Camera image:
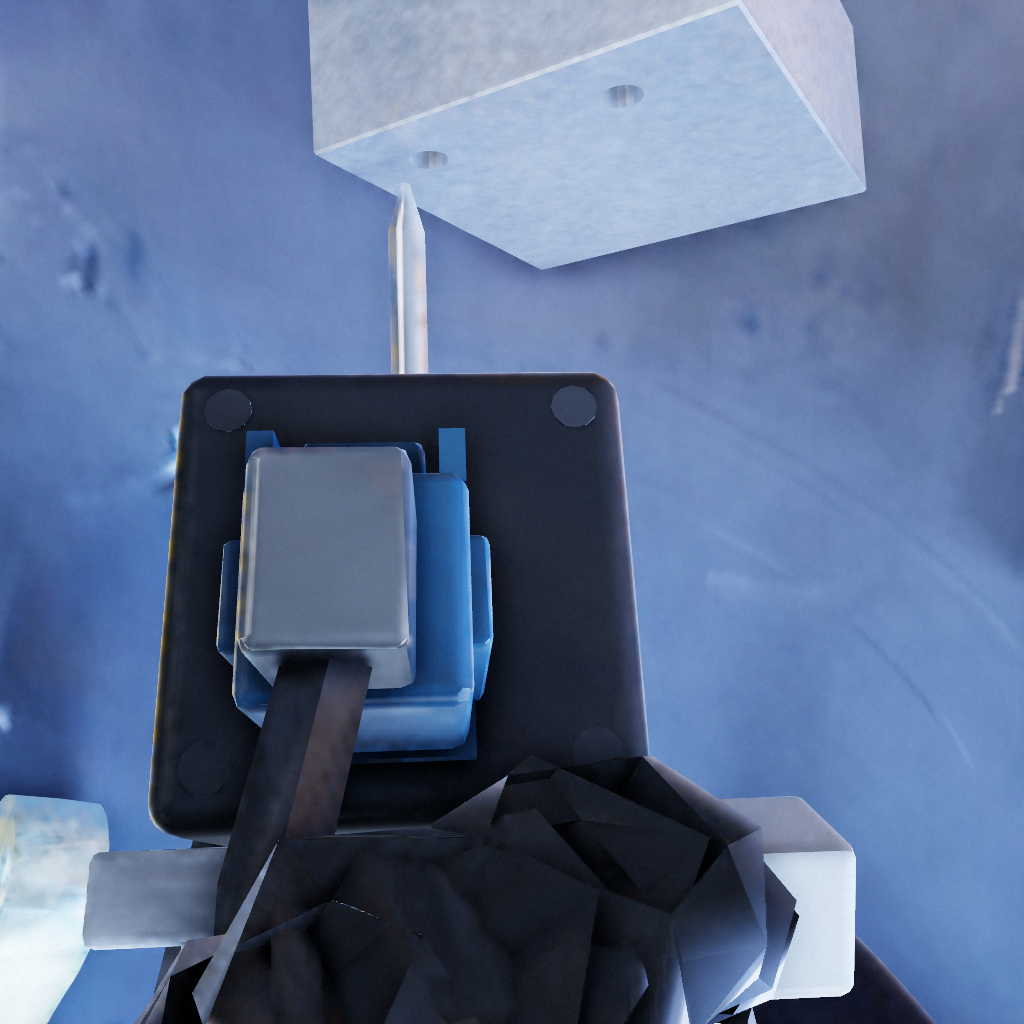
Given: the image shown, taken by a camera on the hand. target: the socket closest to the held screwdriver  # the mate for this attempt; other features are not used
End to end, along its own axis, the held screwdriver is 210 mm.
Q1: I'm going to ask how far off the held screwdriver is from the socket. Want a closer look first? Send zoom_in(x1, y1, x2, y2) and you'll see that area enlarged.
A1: zoom_in(300, 90, 540, 330)
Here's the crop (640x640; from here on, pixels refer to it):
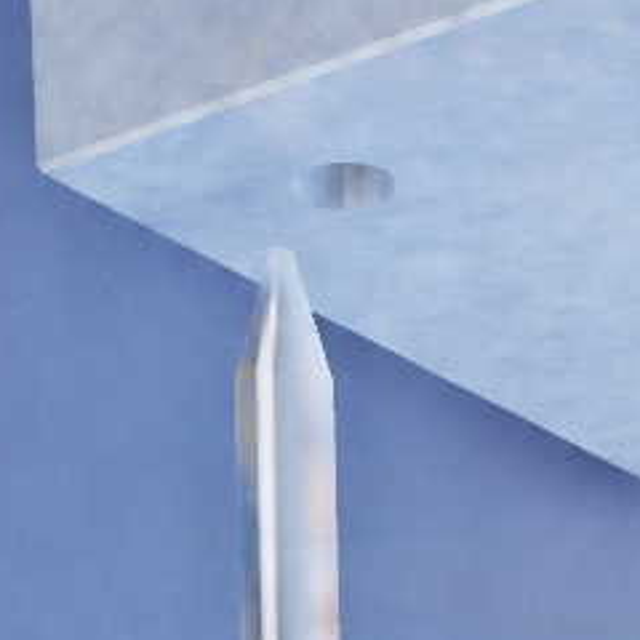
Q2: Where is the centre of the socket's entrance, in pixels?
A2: (343, 186)
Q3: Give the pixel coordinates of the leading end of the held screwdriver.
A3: (280, 251)
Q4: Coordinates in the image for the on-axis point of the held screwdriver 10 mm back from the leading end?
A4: (283, 412)
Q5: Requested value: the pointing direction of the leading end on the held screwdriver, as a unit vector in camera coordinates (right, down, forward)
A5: [-0.02, -1.00, 0.04]
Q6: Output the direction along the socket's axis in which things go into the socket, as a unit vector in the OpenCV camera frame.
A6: [-0.05, -1.00, 0.08]
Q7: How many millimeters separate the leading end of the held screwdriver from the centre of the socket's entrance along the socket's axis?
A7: 5.5 mm
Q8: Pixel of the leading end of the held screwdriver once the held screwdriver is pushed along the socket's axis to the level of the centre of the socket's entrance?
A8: (276, 164)
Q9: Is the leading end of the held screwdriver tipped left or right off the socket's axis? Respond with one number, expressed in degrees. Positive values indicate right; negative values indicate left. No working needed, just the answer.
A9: +1
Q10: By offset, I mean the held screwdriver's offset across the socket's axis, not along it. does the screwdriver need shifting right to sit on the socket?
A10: yes
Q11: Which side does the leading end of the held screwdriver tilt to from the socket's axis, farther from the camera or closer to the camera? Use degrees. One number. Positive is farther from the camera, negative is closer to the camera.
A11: -2
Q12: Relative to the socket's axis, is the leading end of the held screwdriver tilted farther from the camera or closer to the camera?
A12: Closer
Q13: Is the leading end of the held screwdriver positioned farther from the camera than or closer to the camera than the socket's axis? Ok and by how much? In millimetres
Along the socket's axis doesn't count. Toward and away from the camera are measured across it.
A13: 3.4 mm closer
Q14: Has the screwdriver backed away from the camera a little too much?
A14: No
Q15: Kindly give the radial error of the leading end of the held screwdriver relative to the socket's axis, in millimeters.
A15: 5.3
